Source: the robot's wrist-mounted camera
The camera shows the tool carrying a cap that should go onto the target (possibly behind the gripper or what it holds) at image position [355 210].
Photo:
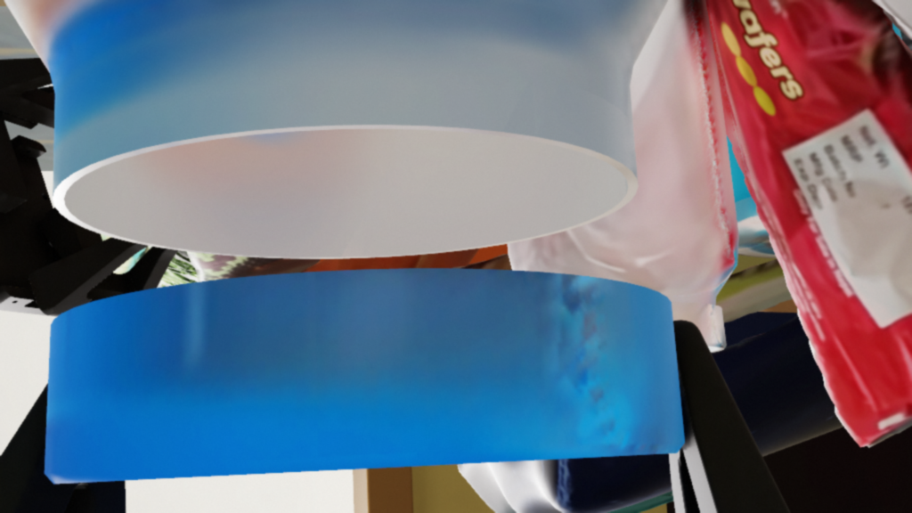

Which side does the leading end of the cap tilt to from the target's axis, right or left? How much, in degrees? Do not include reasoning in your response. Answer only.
Right, 0.2°
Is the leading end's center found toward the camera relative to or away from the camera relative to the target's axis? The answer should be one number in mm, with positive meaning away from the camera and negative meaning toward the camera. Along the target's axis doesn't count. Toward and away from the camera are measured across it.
5
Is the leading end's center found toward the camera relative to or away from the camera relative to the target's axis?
Away
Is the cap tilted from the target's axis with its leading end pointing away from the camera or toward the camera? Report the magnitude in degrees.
Away, 2.5°
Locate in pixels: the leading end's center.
(370, 328)
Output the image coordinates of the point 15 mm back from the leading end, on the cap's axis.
(374, 444)
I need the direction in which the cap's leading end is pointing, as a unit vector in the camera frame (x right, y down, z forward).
[-0.05, -0.98, 0.21]
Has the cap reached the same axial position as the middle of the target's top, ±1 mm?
No
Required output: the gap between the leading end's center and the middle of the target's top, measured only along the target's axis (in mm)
15 mm
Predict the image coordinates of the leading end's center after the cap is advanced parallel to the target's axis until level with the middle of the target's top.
(366, 219)
